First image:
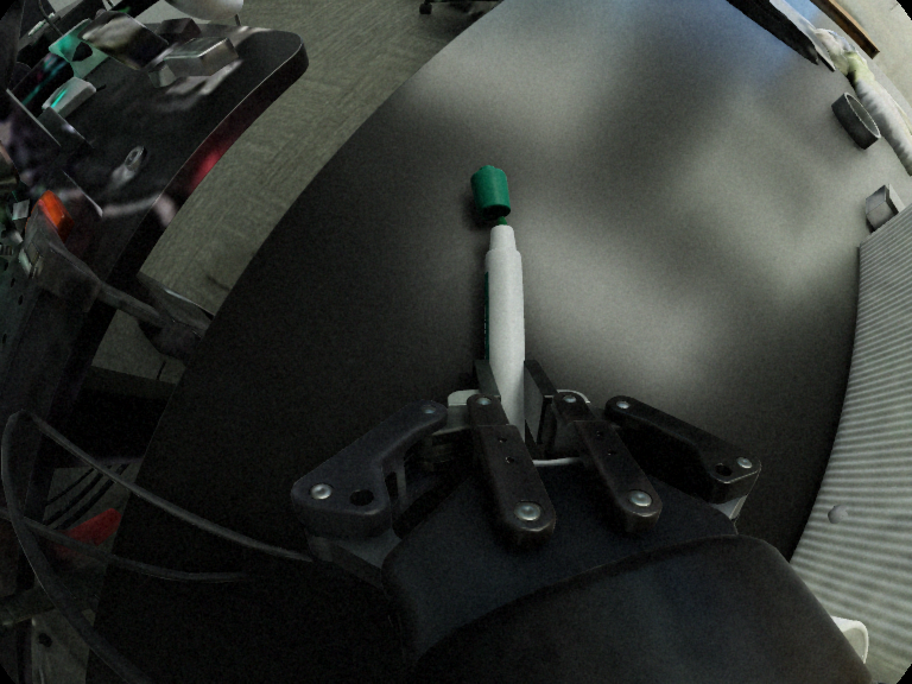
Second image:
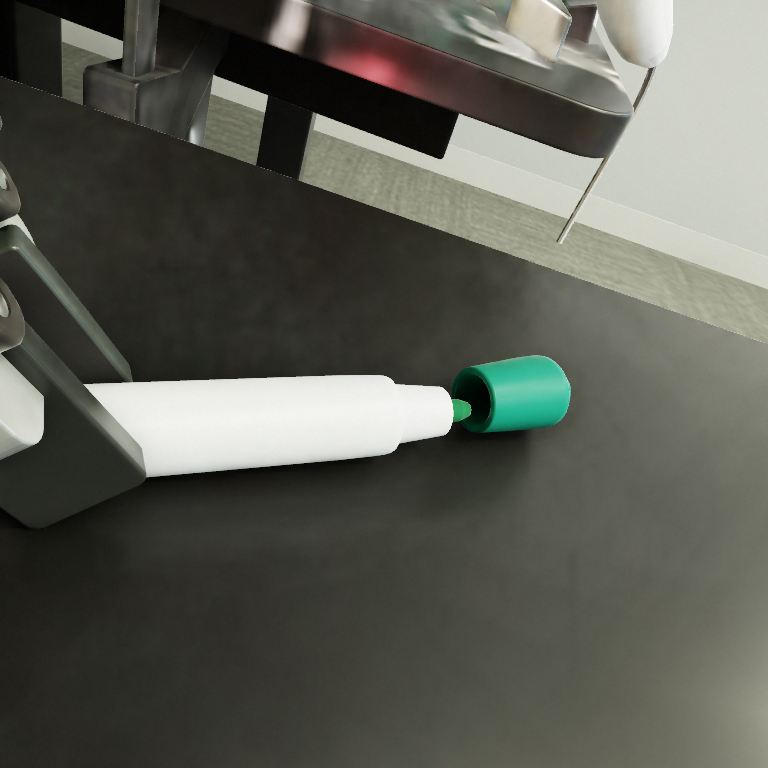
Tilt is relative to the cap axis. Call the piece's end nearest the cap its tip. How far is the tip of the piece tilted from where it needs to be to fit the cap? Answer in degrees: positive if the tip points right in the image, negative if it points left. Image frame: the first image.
+6°
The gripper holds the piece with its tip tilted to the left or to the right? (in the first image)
The tip is tilted to the right.
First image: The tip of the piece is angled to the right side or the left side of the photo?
It is angled to the right side.
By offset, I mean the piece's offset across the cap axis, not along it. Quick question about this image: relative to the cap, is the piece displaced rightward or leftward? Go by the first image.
It's displaced rightward.
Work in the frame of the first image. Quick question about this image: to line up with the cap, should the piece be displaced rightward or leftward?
It should be displaced leftward.
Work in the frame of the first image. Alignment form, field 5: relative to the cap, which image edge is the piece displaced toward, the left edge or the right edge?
Right edge
